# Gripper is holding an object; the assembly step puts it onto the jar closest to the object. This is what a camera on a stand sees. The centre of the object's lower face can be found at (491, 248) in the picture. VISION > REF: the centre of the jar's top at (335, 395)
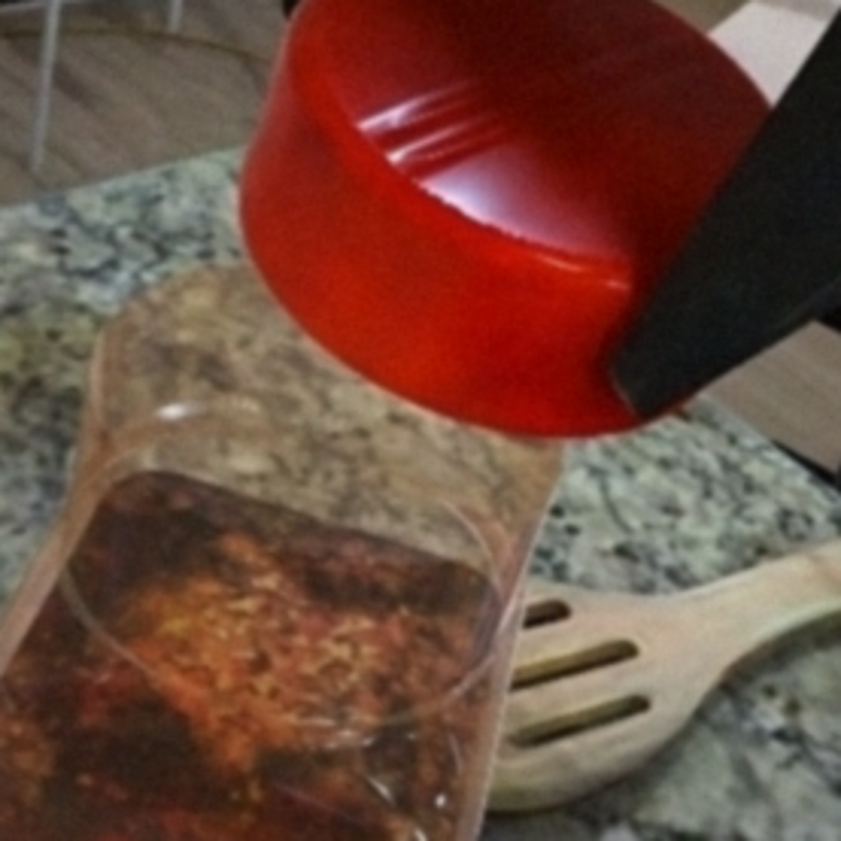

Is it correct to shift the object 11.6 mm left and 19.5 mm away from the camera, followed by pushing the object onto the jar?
No. That move goes the wrong way. Swing the object's rear end 4 degrees left and 7 degrees away from the camera, pivoting on its bottom. Shift the object 11.6 mm left and 19.5 mm toward the camera. Then push it straight on.

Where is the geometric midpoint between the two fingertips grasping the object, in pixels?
(459, 212)

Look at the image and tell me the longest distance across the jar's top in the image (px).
486 px

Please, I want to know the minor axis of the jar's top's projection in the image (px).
290 px

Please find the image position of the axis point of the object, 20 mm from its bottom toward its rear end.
(551, 105)

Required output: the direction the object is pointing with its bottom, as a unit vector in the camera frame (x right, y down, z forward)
[-0.31, 0.65, 0.69]

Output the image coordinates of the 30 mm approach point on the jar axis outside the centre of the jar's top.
(401, 150)

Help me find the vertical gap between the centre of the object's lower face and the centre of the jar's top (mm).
11.3 mm

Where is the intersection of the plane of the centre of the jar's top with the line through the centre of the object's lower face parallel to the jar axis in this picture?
(465, 329)
